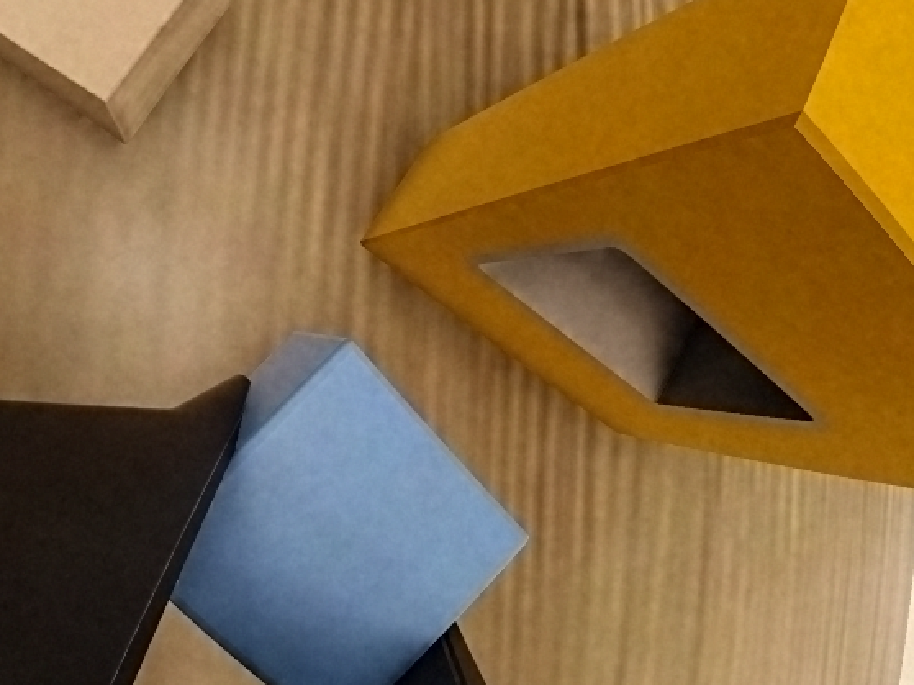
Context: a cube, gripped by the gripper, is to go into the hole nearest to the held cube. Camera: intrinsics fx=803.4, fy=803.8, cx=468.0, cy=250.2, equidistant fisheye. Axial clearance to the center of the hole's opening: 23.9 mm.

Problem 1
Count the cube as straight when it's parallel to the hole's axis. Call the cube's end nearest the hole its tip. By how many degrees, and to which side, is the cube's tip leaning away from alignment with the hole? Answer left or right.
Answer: 12.6 degrees, right
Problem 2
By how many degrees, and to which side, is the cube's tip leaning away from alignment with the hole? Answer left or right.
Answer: 12.6 degrees, right
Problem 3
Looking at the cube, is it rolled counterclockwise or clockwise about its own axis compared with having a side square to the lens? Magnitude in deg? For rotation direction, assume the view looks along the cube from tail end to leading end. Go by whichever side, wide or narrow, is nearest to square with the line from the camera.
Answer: 18.5 deg clockwise
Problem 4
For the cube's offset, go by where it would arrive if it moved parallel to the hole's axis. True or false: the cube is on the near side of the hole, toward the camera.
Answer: True
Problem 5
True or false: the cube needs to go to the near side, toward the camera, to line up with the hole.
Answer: False
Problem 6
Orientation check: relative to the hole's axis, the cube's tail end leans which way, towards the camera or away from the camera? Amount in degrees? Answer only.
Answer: 6.0 deg towards
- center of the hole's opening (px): (640, 342)
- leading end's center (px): (403, 428)
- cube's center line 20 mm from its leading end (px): (279, 548)
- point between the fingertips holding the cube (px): (306, 506)
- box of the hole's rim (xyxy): [474, 244, 821, 424]
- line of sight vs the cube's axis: 81.8 deg
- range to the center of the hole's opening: 10.0 cm
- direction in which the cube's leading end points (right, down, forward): [0.68, -0.64, 0.35]
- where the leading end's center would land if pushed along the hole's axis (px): (507, 260)
